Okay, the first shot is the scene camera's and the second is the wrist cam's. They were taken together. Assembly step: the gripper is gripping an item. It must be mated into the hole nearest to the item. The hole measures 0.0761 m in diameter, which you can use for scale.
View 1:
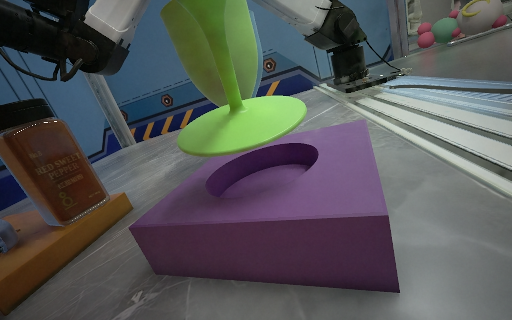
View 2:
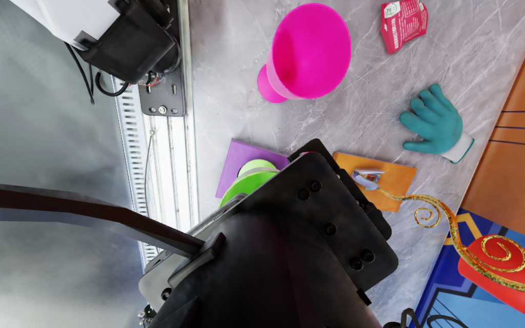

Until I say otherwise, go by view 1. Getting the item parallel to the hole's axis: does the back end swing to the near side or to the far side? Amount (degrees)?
Far side, 11°
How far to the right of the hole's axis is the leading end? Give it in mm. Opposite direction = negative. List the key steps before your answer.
Leading end at (241, 122), hole at (260, 165)
Gap along the axis ≈ 32.4 mm
Pushed straight in, it lands at (257, 172)
Its miss has a component of 4.1 px left
Scale that way ≈ 1.57 px/mm
Offset = 4.1 / 1.57 = 2.6 mm
Answer: -2.6
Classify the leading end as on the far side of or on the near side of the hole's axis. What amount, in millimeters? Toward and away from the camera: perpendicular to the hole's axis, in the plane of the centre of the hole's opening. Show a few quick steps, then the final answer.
View 1: leading end at (241, 122), hole at (260, 165)
View 2: leading end at (258, 180), hole at (256, 178)
Let g be the gap along the axis, d the offset away from view 1's camera, and s the offset to the right in view 1
s ≈ -2.6 mm
In view 1 it looks 27.1 mm out along the axis: 0.94 g + 0.35 d = 27.1
In view 2 it looks 3.9 mm out along the axis: 0.38 g + 0.92 d - 0.1 s = 3.9
Solving: g = 32.3 mm, d = -9.4 mm
Answer: Near side, 9.4 mm
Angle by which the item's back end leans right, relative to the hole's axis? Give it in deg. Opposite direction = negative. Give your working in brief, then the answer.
Leading end at (241, 122)
50 mm back along its center line: (213, 25)
If it were straight, that would be at (209, 29)
The difference has a component of 4.6 px right
At about 2.03 px/mm, that's 4.6 / 2.03 = 2.3 mm
Its back end leans asin(2.3 / 50) = 3° that way, so its leading end points left
Answer: 3
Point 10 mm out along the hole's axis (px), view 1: (255, 151)
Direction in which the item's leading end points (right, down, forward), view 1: [0.23, 0.84, 0.49]
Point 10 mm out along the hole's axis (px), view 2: (256, 180)
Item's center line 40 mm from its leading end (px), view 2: (259, 185)
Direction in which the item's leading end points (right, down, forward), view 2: [-0.06, -0.11, 0.99]
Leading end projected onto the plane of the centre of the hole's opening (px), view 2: (256, 173)
